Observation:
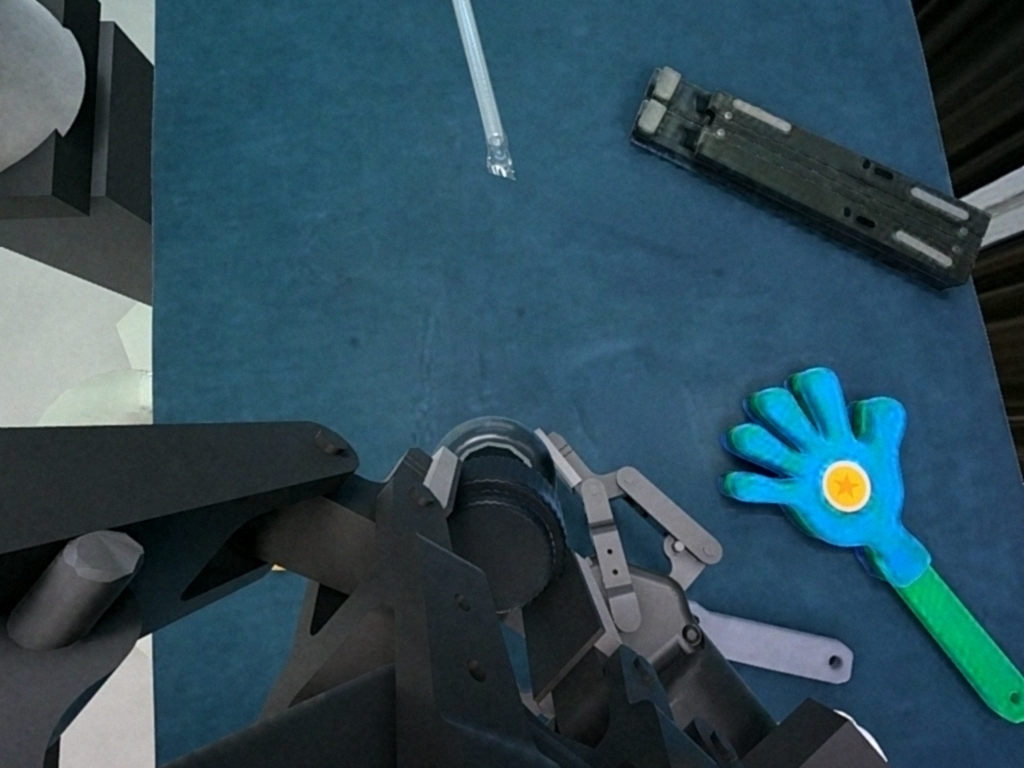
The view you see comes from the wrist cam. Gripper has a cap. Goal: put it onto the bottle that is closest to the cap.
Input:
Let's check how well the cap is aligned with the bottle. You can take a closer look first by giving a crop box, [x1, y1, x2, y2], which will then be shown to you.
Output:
[360, 400, 580, 620]
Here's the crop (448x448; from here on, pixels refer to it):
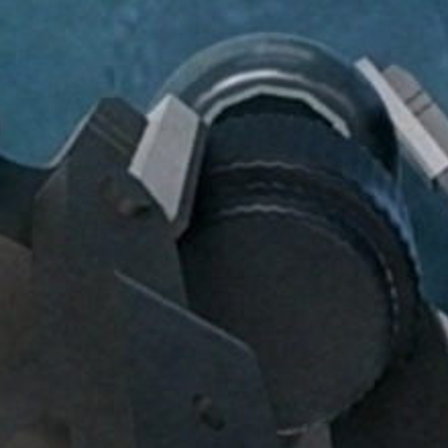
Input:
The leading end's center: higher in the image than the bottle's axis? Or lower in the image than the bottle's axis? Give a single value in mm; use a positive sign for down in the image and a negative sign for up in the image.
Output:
5
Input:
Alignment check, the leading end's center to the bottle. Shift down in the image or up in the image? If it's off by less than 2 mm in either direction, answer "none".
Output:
Up
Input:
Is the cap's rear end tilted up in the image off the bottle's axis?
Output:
No
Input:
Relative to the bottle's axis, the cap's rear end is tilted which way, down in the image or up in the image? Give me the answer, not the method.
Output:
Down
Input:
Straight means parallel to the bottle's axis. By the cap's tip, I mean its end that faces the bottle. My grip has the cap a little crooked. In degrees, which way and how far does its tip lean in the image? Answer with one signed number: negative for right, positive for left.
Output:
-4°
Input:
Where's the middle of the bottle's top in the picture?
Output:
x=269, y=177
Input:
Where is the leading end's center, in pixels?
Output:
x=271, y=242
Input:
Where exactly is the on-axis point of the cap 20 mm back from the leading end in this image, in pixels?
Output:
x=261, y=324
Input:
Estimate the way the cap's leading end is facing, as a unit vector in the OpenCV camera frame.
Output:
[0.03, -0.22, 0.98]
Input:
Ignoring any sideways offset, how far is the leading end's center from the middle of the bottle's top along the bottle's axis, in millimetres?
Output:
Can't tell exactly when looking along the axis: probably 27 to 46 mm. A side view would help.
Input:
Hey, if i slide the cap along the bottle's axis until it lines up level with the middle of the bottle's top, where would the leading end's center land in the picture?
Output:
x=269, y=205
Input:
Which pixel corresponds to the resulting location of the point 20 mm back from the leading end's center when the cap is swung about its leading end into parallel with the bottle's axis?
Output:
x=273, y=270
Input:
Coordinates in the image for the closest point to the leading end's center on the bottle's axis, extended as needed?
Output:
x=272, y=205
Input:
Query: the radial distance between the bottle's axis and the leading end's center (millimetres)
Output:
5 mm
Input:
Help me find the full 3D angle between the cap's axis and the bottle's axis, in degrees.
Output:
21 degrees
